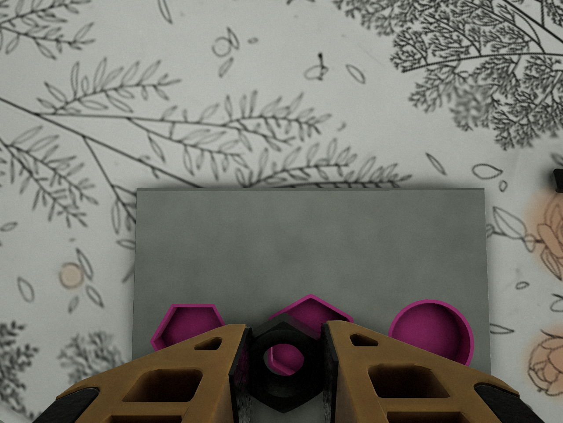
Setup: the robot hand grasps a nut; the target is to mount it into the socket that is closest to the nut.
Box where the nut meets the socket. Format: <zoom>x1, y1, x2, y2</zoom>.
<zoom>160, 203, 380, 423</zoom>
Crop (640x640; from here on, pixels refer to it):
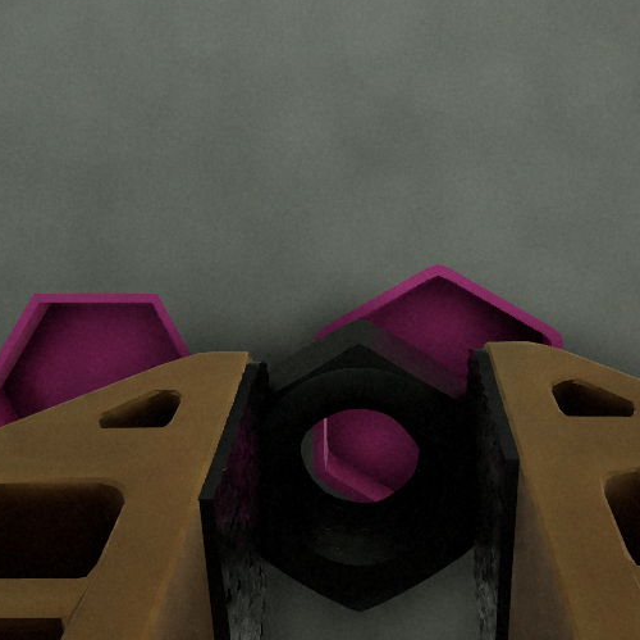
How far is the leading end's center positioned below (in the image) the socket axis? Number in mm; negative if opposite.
0.1
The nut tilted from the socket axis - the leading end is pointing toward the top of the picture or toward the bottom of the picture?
Up
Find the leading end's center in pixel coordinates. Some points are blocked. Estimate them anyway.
(360, 436)
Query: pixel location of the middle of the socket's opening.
(438, 405)
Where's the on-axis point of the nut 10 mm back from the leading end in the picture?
(359, 479)
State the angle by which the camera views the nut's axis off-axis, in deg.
17
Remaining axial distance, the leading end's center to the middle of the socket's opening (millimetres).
Hard to tell from nearly end-on: roughly 5 to 18 mm. A side view would settle it.
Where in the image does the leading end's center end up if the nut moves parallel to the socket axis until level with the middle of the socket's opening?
(361, 406)
